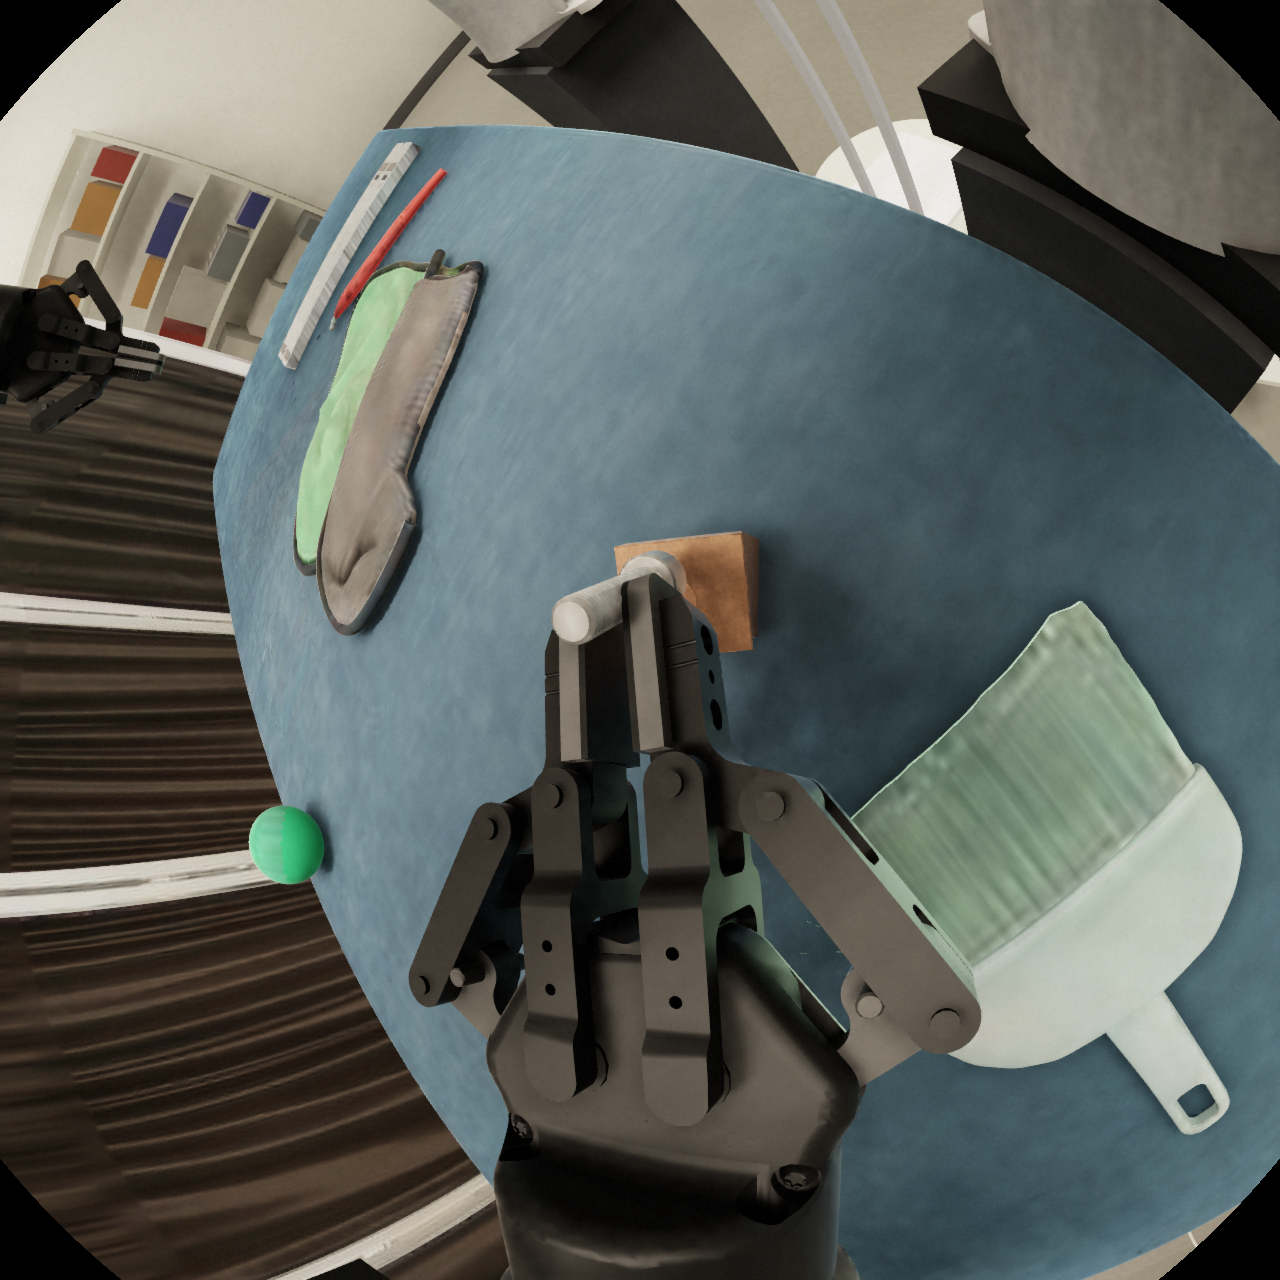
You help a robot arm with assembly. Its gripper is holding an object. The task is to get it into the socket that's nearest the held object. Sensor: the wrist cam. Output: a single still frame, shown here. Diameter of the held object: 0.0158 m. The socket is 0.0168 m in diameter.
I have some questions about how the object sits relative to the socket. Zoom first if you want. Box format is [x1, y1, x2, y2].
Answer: [570, 470, 770, 670]
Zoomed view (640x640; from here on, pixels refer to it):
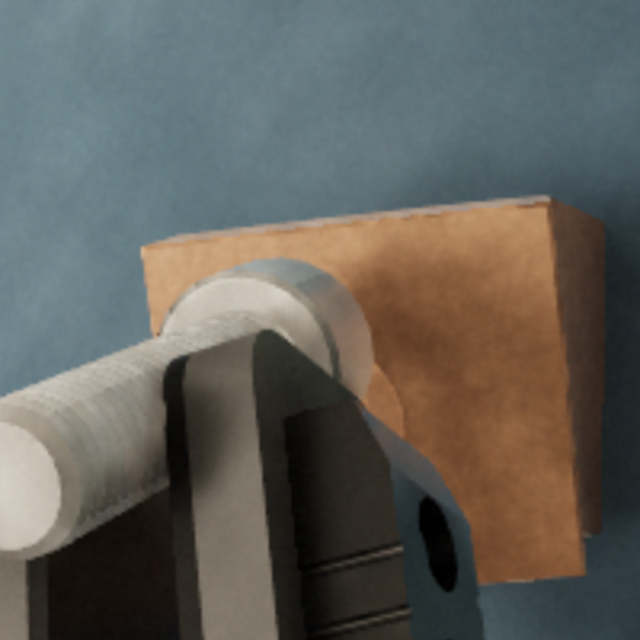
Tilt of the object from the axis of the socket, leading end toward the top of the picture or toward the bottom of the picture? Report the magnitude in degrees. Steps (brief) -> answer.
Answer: Leading end at (286, 350)
30 mm back along its center line: (137, 420)
If it were straight, that would be at (231, 402)
The difference has a component of 22.1 px toward the bottom of the picture
At about 14.54 px/mm, that's 22.1 / 14.54 = 1.5 mm
Its tail end leans asin(1.5 / 30) = 3° that way, so its leading end points toward the top of the picture
Answer: up, 3 degrees
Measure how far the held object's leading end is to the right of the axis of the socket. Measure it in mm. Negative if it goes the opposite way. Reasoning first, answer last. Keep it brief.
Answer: Leading end at (286, 350), socket at (312, 429)
Gap along the axis ≈ 14.5 mm
Pushed straight in, it lands at (305, 331)
Its miss has a component of 7.8 px to the left
Scale that way ≈ 10.85 px/mm
Offset = 7.8 / 10.85 = 0.7 mm
Answer: -0.7
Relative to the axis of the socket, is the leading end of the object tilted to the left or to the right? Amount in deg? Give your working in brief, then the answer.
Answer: Leading end at (286, 350)
30 mm back along its center line: (137, 420)
If it were straight, that would be at (231, 402)
The difference has a component of 96.3 px to the left
At about 14.49 px/mm, that's 96.3 / 14.49 = 6.6 mm
Its tail end leans asin(6.6 / 30) = 13° that way, so its leading end points to the right
Answer: right, 13 degrees
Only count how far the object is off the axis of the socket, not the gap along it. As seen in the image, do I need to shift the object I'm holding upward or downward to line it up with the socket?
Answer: downward
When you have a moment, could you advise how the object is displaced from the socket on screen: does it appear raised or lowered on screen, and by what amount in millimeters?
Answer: Raised, 9.1 mm
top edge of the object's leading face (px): (285, 255)
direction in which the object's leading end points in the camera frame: [0.37, -0.26, 0.89]
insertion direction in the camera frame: [0.16, -0.22, 0.96]
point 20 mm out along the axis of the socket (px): (286, 469)
